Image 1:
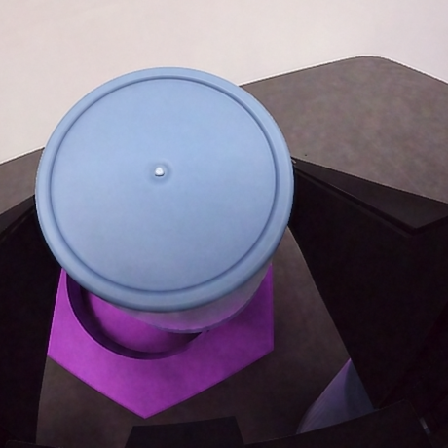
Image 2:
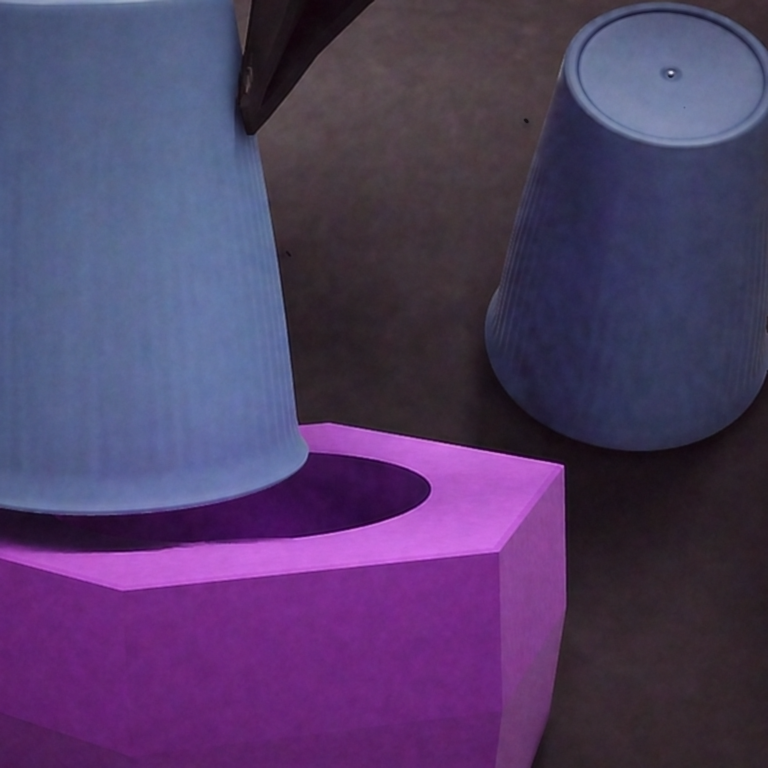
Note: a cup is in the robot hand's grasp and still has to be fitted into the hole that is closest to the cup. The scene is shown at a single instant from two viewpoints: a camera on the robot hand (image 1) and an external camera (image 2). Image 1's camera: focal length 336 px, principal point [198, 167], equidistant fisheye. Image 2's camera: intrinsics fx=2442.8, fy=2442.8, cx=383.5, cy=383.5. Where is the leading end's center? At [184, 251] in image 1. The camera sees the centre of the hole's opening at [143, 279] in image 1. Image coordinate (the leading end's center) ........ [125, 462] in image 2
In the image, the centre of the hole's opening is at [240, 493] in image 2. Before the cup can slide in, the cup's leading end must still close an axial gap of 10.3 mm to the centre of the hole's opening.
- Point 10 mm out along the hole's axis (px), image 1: [140, 279]
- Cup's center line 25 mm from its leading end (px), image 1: [181, 242]
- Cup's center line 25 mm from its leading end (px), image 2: [120, 356]
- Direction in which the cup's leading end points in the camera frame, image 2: [0.02, 0.97, 0.24]
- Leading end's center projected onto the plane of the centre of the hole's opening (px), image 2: [127, 506]
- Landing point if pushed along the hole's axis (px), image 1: [185, 253]
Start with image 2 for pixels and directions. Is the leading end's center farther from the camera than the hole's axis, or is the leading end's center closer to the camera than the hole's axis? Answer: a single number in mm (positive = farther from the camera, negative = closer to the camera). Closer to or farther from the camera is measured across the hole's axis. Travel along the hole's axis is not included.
-6.7
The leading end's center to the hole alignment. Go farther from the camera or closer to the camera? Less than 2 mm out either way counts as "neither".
Farther
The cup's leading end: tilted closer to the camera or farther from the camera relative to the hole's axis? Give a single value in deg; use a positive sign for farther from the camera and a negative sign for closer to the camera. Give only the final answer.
3
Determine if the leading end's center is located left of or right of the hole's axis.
Left
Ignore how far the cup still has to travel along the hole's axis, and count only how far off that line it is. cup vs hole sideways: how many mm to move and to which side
26.2 mm, right
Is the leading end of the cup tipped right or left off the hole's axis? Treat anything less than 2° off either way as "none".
none
